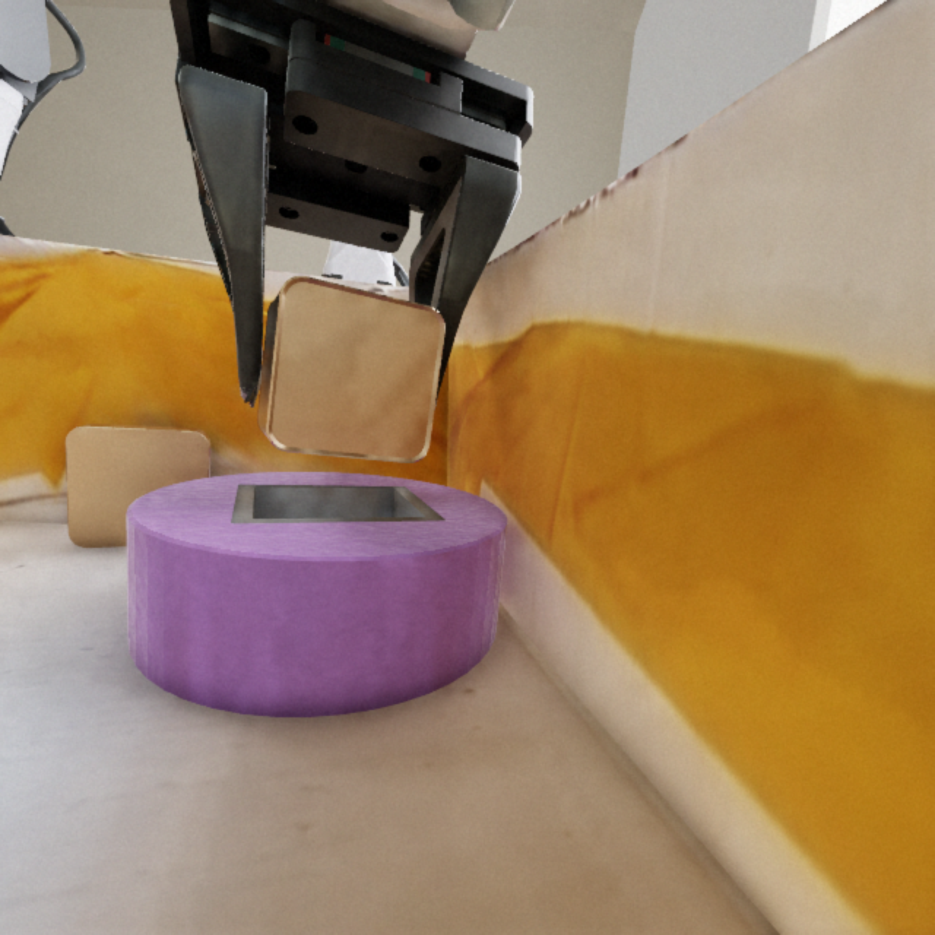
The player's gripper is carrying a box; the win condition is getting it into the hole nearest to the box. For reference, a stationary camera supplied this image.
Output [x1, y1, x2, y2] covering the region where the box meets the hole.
[140, 240, 520, 620]
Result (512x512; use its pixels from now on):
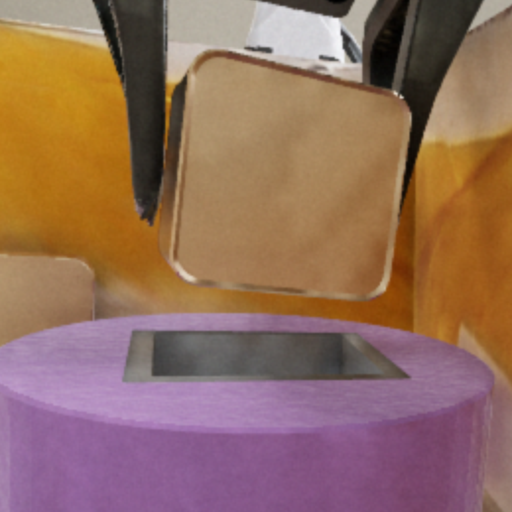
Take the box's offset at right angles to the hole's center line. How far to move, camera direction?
4.0 mm toward the camera.
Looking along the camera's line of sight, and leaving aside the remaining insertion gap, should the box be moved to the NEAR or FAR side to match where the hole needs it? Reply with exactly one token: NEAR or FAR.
NEAR
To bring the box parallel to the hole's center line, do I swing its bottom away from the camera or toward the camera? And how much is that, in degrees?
Away, 1°
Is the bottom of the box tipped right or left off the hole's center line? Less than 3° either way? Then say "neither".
Left
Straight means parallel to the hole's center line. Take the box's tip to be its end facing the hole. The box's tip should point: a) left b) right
b
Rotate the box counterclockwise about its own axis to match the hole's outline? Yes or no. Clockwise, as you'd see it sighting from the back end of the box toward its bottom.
No
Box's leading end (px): [266, 284]
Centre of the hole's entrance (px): [263, 352]
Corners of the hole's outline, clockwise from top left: [153, 333], [342, 335], [387, 374], [149, 376]
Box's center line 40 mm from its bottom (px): [286, 111]
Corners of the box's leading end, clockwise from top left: [164, 266], [329, 282], [379, 305], [177, 287]
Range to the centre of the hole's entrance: 16.2 cm
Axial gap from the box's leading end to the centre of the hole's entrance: 15.3 mm
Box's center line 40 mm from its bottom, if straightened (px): [275, 109]
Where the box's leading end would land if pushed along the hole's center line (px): [262, 348]
